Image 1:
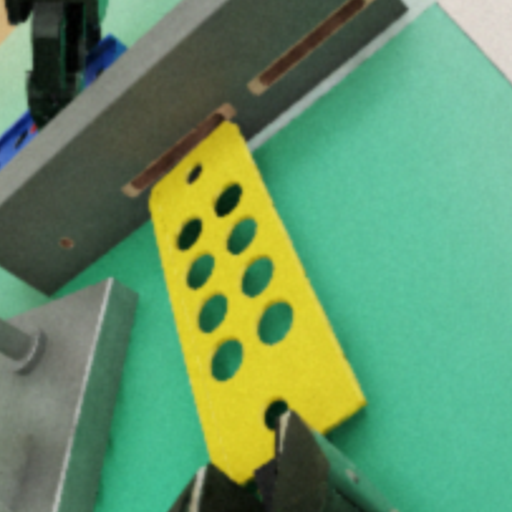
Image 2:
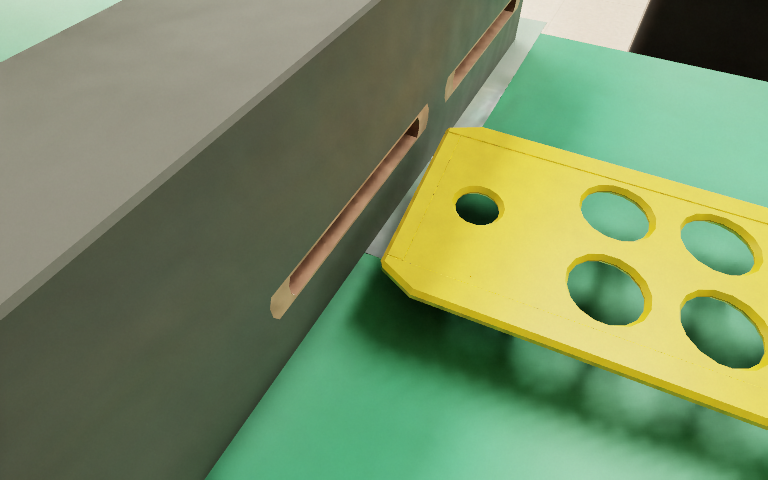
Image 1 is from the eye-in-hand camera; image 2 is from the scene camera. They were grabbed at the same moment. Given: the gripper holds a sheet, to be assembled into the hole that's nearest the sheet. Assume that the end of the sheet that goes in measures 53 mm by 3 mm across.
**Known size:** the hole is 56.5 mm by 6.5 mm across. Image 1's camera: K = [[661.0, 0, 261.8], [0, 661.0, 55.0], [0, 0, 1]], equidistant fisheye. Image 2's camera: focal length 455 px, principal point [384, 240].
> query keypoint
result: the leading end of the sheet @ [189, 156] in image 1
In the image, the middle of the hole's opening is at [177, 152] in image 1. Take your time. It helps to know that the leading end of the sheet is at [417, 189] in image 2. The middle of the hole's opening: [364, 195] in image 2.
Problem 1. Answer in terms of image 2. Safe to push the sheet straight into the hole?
Not yet. Tilt the sheet's back end 2° toward the bottom of the picture and 7° nearer to the camera, pivoting on its leading end. Shift the sheet 5 mm toward the bottom of the picture and 5 mm nearer to the camera. Then guide it straight in.
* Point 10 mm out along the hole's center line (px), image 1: [177, 166]
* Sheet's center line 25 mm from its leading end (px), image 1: [200, 190]
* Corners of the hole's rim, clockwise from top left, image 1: [129, 184], [217, 110], [227, 119], [139, 191]
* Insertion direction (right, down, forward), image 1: [-0.14, -0.46, 0.88]
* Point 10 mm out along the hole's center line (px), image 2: [404, 210]
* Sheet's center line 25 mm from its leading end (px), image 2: [526, 224]
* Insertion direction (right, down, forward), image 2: [-0.88, -0.36, 0.31]
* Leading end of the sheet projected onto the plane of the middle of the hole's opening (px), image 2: [379, 176]
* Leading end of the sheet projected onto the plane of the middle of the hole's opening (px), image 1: [188, 143]
